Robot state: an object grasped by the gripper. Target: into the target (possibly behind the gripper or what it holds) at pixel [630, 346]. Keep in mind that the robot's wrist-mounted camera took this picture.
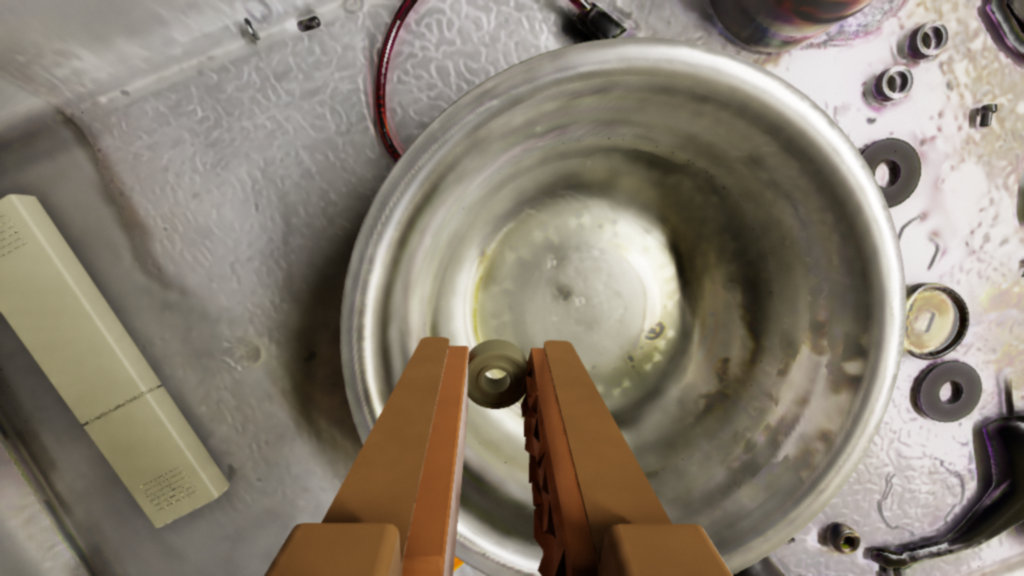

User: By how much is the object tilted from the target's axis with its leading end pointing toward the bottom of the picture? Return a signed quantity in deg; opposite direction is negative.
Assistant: -13
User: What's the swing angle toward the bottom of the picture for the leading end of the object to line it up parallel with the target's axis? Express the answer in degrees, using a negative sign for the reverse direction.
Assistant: 13
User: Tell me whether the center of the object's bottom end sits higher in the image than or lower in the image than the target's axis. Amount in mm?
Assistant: 6.5 mm higher
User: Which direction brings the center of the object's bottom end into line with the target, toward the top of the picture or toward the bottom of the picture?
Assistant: Down
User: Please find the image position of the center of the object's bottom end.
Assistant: (495, 367)
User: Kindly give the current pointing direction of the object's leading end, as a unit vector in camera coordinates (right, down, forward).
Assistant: [-0.04, -0.35, 0.94]
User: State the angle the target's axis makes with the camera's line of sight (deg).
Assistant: 24
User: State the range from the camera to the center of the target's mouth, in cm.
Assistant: 10.5 cm
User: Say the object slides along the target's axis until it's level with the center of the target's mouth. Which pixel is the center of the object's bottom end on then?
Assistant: (495, 321)
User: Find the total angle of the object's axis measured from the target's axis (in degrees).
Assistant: 13
